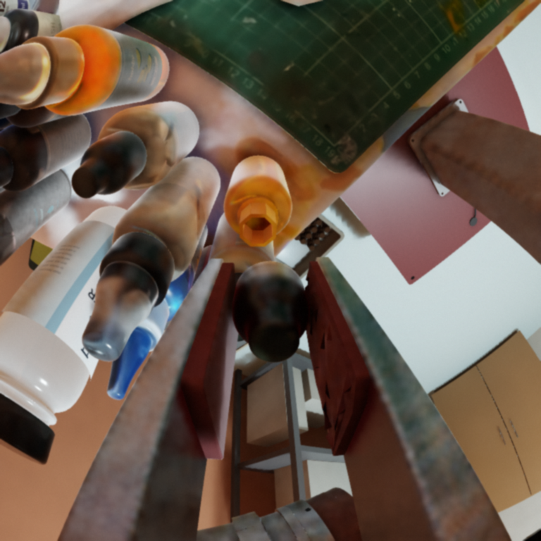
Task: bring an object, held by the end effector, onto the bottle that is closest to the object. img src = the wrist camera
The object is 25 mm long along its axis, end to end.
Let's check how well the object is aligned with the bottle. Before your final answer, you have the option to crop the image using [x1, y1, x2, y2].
[110, 150, 390, 430]
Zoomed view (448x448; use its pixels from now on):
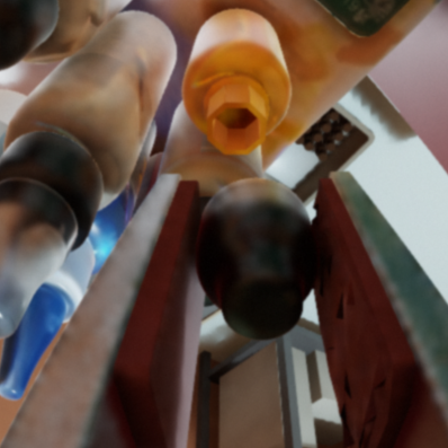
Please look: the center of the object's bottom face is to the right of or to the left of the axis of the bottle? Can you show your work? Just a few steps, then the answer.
Leading end at (255, 230), bottle at (236, 129)
Gap along the axis ≈ 34.5 mm
Pushed straight on, it lands at (249, 134)
Its miss has a component of 13.4 px to the right
Scale that way ≈ 4.19 px/mm
Offset = 13.4 / 4.19 = 3.2 mm
=> Right
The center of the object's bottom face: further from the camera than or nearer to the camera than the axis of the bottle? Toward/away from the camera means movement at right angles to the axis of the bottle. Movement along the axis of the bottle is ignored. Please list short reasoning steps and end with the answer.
Leading end at (255, 230), bottle at (236, 129)
Gap along the axis ≈ 34.5 mm
Pushed straight on, it lands at (249, 134)
Its miss has a component of 5.2 px further from the camera
Scale that way ≈ 3.68 px/mm
Offset = 5.2 / 3.68 = 1.4 mm
=> Further
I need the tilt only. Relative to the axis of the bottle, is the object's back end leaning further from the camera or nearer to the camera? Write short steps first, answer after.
If it were straight, the object would be seen about 41° from end-on
It's seen about 24° from end-on
Its back end leans 41 - 24 = 17° nearer to the camera, so its leading end points further from the camera
=> Nearer
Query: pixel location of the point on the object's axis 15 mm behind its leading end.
(257, 271)
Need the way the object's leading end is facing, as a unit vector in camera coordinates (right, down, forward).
[-0.03, -0.32, 0.95]
